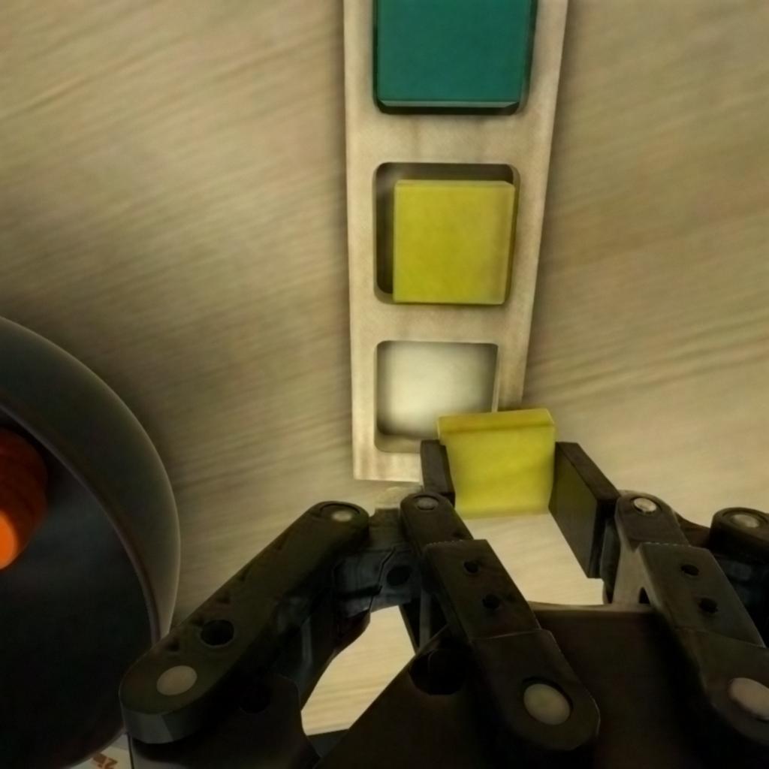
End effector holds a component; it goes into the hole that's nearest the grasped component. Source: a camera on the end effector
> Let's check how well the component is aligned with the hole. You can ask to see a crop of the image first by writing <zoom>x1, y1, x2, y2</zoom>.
<zoom>310, 200, 700, 590</zoom>
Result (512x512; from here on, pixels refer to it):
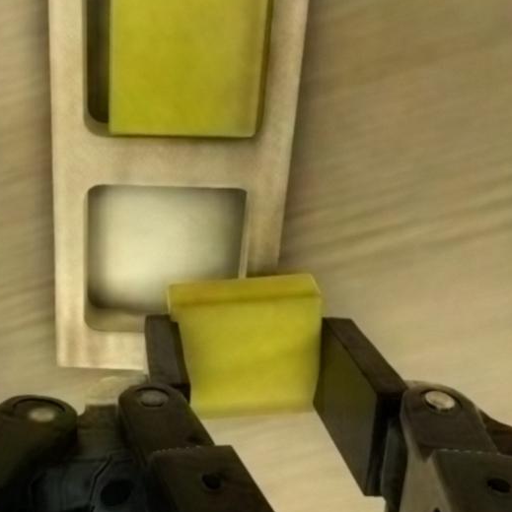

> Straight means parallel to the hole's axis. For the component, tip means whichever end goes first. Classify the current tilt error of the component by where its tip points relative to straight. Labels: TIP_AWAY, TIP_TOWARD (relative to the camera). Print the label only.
TIP_TOWARD

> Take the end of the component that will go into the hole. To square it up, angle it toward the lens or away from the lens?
Away from the lens

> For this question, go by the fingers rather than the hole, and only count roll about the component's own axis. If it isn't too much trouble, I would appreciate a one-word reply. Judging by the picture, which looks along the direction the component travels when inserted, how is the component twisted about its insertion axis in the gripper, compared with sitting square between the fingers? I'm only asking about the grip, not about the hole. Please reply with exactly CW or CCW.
CCW

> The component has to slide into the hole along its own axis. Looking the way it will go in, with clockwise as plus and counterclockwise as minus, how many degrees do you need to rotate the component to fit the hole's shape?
+6°

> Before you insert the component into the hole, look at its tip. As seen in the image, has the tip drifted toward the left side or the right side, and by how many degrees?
The left side, 2 degrees

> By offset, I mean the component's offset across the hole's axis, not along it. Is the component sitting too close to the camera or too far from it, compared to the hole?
Too far

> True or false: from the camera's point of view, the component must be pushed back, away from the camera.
False

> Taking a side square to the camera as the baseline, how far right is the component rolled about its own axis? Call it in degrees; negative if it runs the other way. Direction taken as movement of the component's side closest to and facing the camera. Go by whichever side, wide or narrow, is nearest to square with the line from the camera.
11

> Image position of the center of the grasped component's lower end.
x=239, y=335

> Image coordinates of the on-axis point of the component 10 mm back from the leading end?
x=246, y=360

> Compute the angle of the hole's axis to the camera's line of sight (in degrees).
25°

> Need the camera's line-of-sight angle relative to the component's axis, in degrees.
36°

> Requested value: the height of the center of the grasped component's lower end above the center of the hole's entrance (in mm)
9.9 mm

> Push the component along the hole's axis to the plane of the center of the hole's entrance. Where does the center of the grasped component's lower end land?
x=235, y=314
